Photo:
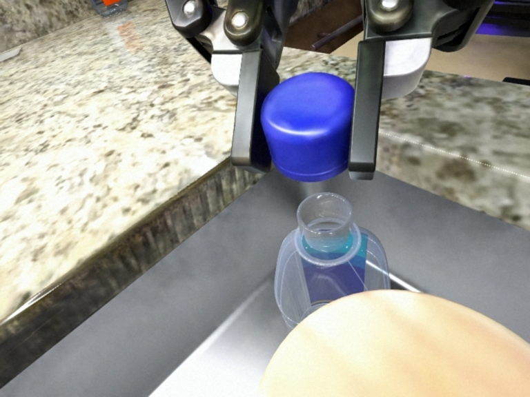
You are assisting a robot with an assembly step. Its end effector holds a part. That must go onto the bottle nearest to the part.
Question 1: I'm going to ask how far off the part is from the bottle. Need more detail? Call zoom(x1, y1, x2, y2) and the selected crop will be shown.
zoom(200, 30, 450, 280)
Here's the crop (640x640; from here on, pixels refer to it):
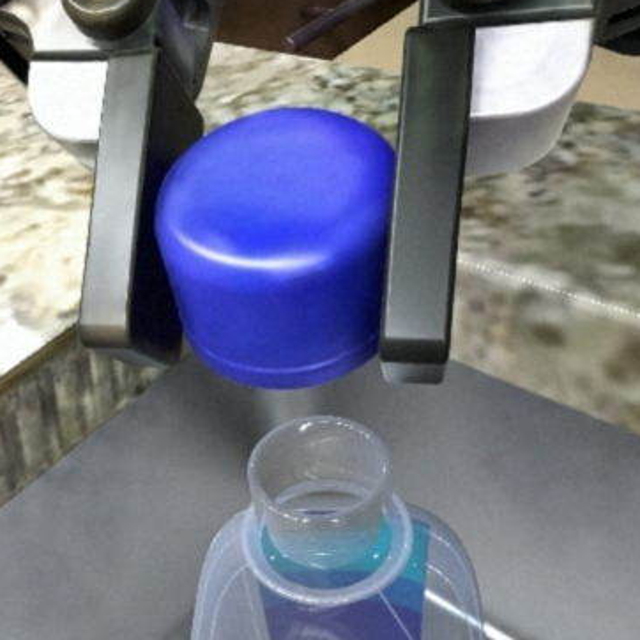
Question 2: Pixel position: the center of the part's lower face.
(290,300)
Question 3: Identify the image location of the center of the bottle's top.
(318,466)
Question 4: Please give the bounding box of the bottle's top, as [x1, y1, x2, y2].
[248, 415, 392, 523]
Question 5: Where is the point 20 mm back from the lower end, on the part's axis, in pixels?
(274,190)
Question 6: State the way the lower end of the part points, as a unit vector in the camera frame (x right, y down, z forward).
[0.23, 0.52, 0.82]
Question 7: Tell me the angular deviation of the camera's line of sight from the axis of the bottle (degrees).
41°
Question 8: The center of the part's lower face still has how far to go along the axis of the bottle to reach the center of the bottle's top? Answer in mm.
38 mm
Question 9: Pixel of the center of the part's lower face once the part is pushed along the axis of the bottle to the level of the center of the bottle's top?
(309,476)
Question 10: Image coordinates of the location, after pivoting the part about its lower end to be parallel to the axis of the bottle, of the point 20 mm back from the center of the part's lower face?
(275,170)
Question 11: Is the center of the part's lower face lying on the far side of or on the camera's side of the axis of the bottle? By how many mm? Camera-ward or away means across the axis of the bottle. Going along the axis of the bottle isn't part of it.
camera's side, 2 mm
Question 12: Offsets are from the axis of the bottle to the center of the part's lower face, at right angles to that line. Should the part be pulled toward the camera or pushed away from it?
pushed
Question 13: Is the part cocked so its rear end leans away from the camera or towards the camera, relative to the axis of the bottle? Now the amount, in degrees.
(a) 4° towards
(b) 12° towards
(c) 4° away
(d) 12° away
b
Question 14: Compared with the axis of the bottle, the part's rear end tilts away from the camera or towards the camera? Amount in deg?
towards, 12°
